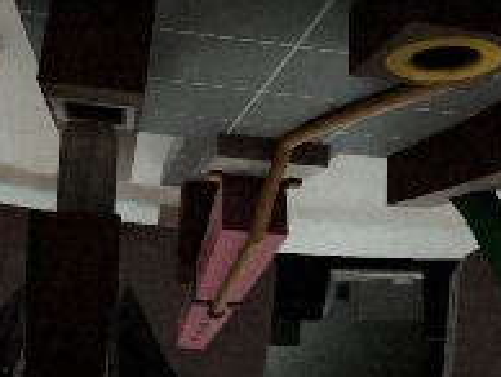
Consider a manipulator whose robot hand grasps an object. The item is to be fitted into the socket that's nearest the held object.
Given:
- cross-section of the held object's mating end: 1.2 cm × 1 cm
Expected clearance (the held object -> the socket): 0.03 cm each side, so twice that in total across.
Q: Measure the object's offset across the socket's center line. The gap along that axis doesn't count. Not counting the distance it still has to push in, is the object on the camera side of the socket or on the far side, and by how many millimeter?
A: On the camera side, 4.7 mm.
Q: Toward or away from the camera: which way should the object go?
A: Away from the camera
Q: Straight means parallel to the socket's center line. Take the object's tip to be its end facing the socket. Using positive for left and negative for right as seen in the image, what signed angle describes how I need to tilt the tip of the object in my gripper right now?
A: -5°
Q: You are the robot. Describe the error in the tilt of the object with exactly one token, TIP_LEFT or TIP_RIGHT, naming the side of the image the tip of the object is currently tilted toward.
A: TIP_LEFT
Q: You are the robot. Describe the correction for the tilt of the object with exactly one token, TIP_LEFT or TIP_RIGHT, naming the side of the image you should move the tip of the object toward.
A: TIP_RIGHT
